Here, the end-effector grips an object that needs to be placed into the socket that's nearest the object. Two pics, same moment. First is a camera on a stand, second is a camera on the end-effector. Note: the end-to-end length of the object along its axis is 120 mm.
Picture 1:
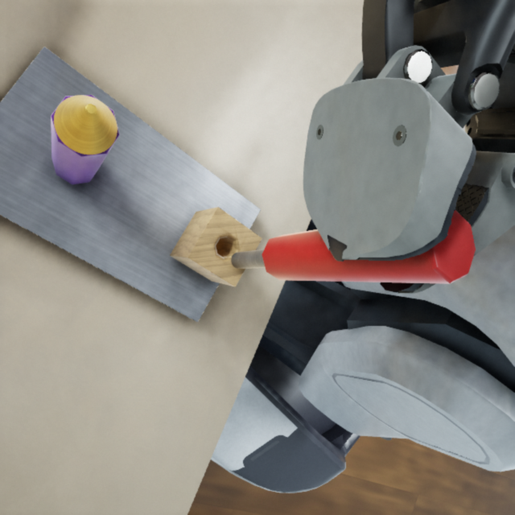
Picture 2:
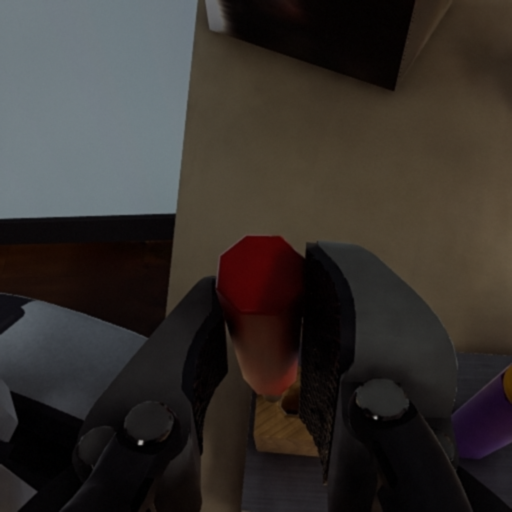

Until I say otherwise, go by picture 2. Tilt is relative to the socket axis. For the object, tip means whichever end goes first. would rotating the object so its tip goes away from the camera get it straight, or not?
no
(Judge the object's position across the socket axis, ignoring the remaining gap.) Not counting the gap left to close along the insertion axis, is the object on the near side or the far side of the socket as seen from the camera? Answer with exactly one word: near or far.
far
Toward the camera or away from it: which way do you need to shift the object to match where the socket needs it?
Toward
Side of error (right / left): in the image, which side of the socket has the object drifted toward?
Left
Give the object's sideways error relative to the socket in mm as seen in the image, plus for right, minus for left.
-8.3 mm
